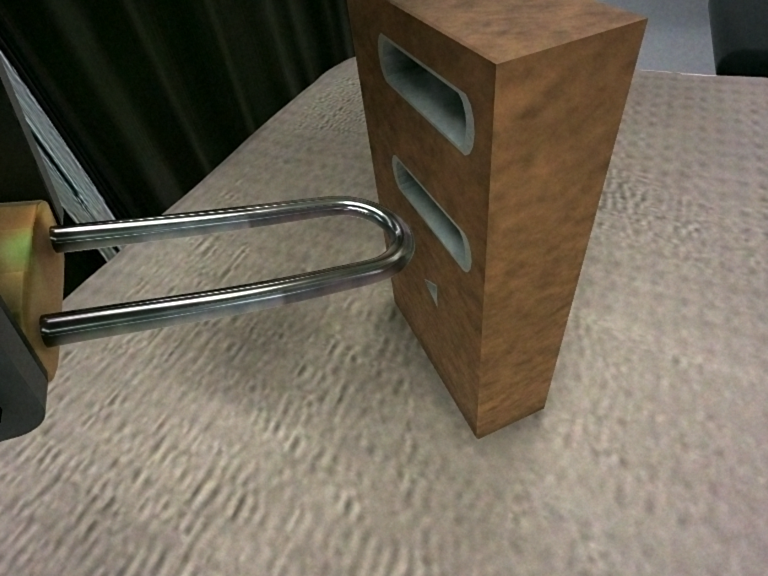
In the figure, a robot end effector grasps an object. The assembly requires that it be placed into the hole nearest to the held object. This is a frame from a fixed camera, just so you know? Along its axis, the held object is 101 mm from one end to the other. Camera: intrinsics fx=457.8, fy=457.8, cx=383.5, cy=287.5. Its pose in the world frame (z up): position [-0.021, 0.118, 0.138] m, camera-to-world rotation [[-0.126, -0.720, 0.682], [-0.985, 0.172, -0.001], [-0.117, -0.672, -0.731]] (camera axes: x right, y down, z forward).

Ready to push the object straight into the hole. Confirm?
Not yet. Swing the object's rear end 10° down in the image and 12° farther from the camera, pivoting on its leading end. Shift the object 2 mm up in the image. Then push it straight in.
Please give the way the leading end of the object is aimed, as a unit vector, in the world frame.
[0.28, -0.92, -0.27]
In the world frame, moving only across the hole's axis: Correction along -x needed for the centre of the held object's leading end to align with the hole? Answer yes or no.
no
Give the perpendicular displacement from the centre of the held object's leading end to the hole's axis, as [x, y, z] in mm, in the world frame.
[1.5, 0.4, 1.8]
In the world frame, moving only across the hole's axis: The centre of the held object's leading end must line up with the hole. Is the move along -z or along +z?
+z
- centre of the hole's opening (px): [427, 208]
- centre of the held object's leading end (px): [407, 227]
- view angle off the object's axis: 63°
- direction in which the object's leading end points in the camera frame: [0.90, -0.18, 0.39]
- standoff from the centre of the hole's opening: 6 mm
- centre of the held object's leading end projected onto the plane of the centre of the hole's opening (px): [430, 218]
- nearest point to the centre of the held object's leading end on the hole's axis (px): [403, 217]
